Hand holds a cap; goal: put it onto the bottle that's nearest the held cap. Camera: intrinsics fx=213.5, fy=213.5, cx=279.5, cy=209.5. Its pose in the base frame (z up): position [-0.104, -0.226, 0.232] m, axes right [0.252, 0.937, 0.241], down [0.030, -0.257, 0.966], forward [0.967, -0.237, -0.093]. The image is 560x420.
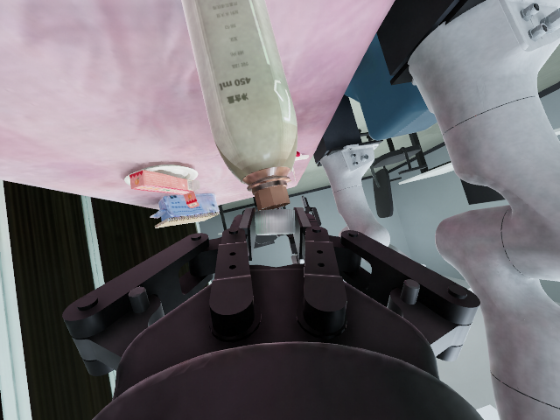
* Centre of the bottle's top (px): x=274, y=207
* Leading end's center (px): x=274, y=211
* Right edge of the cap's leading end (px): x=294, y=210
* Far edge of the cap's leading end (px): x=275, y=213
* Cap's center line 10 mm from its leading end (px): x=275, y=225
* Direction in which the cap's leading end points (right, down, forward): [-0.04, -0.99, 0.10]
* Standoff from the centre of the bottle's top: 3.0 mm
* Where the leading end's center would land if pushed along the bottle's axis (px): x=273, y=207
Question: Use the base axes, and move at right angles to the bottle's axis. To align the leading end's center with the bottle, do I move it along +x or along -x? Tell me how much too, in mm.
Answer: Hard to tell from this view: probably between 3.0 mm -x and 9.0 mm +x. I'd look again from closer, or from another side.
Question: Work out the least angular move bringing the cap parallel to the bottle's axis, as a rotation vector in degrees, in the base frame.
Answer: [-11, 3, 0]
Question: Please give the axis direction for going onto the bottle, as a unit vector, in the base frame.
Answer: [0.00, 0.00, -1.00]
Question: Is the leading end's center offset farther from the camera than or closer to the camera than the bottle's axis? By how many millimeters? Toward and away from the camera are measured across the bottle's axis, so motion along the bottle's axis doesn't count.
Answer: Can't tell exactly from this view: probably between 3.0 mm closer and 23.0 mm farther. I'd look again from closer, or from another side.
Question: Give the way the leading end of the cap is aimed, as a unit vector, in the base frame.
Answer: [0.06, 0.19, -0.98]
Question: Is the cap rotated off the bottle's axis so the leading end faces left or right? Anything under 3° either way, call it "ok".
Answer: Right
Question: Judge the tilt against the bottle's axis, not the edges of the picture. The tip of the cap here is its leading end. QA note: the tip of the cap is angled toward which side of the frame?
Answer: Right
